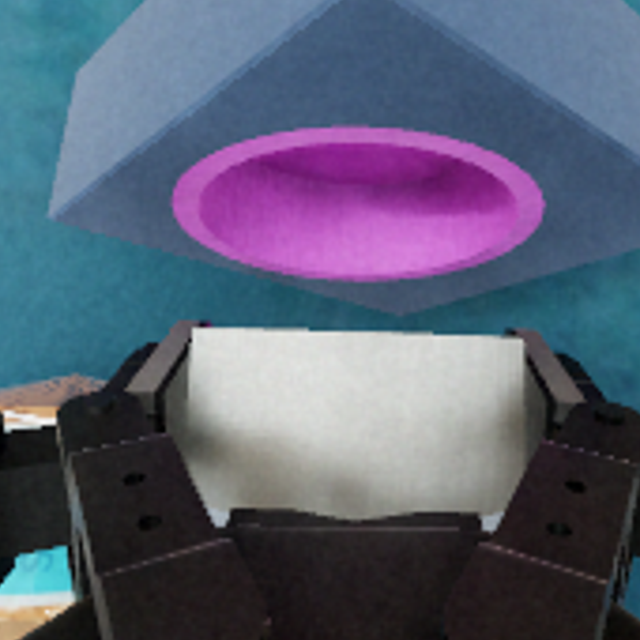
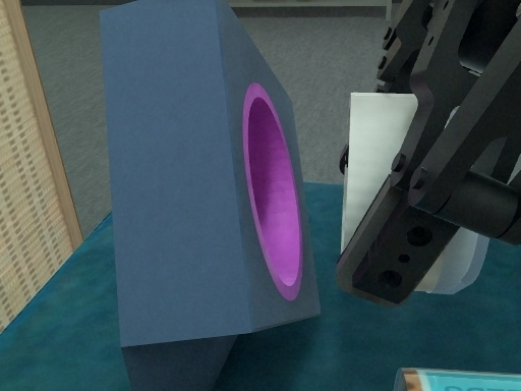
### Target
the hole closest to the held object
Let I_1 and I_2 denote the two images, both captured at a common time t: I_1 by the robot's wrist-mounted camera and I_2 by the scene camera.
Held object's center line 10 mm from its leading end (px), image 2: (374, 190)
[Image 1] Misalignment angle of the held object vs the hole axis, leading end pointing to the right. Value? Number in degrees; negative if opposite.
1
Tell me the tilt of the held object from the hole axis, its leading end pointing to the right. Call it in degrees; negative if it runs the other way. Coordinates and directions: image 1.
1
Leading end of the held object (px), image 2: (345, 189)
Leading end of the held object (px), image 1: (359, 334)
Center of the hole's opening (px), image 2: (277, 191)
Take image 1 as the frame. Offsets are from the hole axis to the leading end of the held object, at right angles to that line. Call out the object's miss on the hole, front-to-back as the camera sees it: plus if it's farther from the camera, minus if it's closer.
+4.1 mm
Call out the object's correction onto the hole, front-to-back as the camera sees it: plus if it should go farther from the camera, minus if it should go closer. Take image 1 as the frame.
-4.1 mm
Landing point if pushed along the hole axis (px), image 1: (360, 229)
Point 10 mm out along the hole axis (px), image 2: (305, 186)
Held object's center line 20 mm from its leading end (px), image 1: (355, 437)
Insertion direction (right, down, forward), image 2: [-0.96, 0.16, 0.24]
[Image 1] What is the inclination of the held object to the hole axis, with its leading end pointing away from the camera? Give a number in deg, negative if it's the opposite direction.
-14
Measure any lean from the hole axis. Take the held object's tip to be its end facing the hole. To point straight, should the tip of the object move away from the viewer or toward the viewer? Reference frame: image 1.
away
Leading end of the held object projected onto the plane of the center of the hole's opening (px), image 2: (280, 200)
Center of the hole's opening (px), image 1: (358, 221)
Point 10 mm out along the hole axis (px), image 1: (358, 266)
